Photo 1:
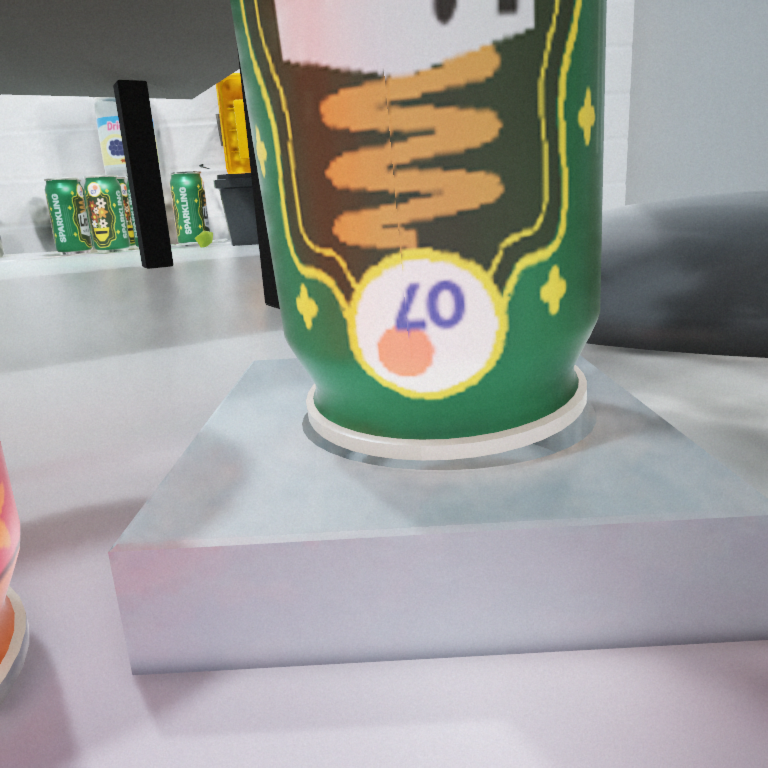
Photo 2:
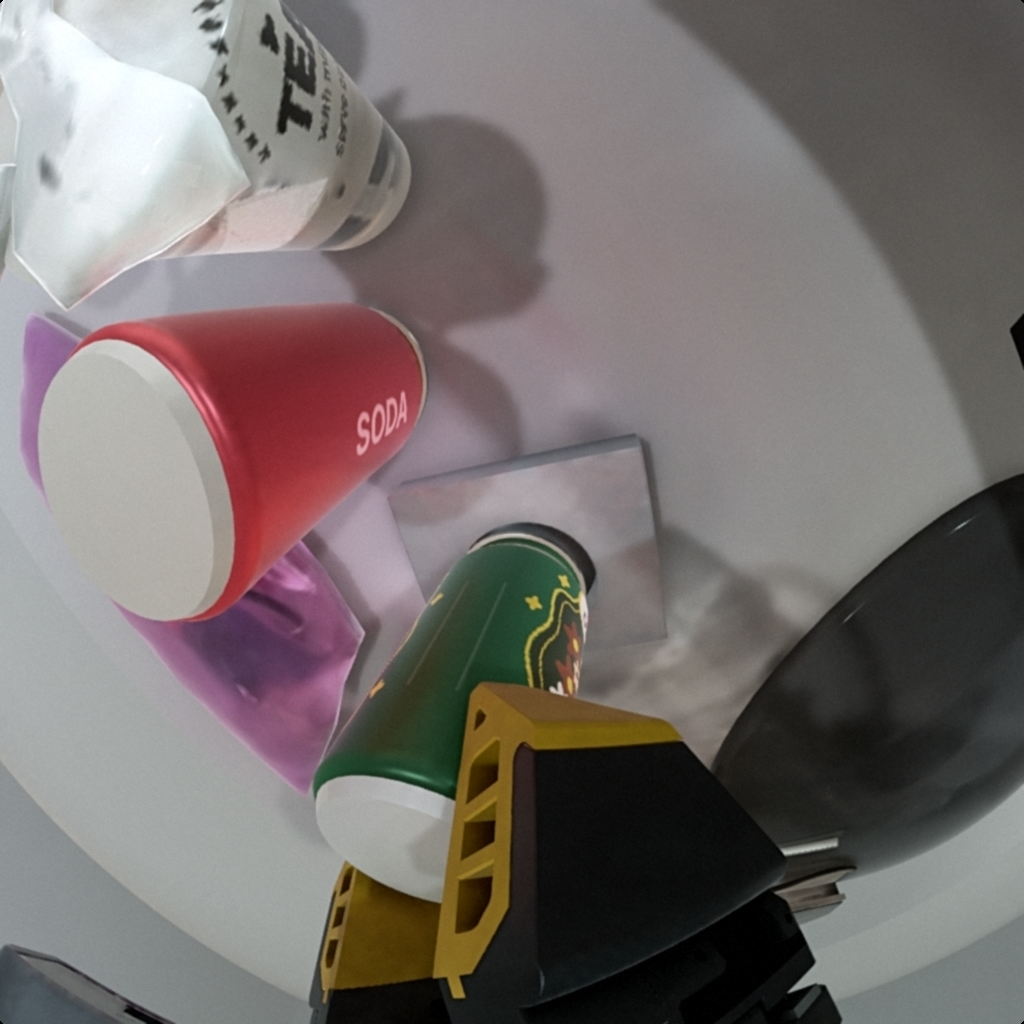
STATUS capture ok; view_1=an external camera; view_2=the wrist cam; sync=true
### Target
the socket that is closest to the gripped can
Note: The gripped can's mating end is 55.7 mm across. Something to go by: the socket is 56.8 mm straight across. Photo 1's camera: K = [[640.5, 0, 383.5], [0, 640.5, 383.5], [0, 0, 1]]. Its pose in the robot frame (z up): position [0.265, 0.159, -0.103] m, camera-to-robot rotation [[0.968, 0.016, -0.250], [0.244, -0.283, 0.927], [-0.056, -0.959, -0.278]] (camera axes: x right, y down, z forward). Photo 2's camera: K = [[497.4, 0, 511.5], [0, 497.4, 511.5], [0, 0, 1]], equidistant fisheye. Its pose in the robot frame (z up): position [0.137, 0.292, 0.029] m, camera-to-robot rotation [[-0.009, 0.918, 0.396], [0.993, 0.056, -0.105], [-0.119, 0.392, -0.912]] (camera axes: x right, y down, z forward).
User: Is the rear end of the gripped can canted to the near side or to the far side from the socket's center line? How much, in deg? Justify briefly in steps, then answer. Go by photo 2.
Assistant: If it were straight, the gripped can would be seen about 33° from end-on
It's seen about 33° from end-on
Its rear end leans 33 - 33 = 0°
Answer: 0 deg

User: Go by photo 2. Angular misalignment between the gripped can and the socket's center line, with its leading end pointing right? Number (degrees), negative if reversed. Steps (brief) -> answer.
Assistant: Leading end at [520, 590]
50 mm back along its center line: [490, 667]
If it were straight, that would be at [504, 672]
The difference has a component of 14.7 px left
At about 3.12 px/mm, that's 14.7 / 3.12 = 4.7 mm
Its rear end leans asin(4.7 / 50) = 5° that way, so its leading end points right
Answer: +5

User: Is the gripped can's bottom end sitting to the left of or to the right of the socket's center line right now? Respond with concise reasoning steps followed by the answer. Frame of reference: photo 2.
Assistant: Leading end at [520, 590], socket at [528, 585]
Gap along the axis ≈ 3.9 mm
Pushed straight in, it lands at [521, 585]
Its miss has a component of 6.1 px left
Scale that way ≈ 2.44 px/mm
Offset = 6.1 / 2.44 = 2.5 mm
Answer: Left

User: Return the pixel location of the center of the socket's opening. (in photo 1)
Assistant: [445, 411]

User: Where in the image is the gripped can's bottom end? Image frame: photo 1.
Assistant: [443, 396]

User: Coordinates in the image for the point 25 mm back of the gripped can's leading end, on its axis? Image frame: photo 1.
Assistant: [434, 268]

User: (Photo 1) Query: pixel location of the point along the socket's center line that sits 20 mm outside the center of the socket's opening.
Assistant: [442, 311]

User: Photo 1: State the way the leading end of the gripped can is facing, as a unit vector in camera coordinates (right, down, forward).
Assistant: [0.10, 0.93, 0.36]

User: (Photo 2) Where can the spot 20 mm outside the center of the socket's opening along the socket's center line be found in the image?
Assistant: [523, 613]

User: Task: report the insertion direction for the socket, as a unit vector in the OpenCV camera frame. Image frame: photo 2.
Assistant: [0.12, -0.39, 0.91]

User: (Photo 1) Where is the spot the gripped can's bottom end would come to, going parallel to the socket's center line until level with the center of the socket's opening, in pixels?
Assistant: [444, 415]

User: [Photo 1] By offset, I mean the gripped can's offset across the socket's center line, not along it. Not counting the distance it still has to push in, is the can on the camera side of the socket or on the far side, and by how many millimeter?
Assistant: On the camera side, 2.6 mm.
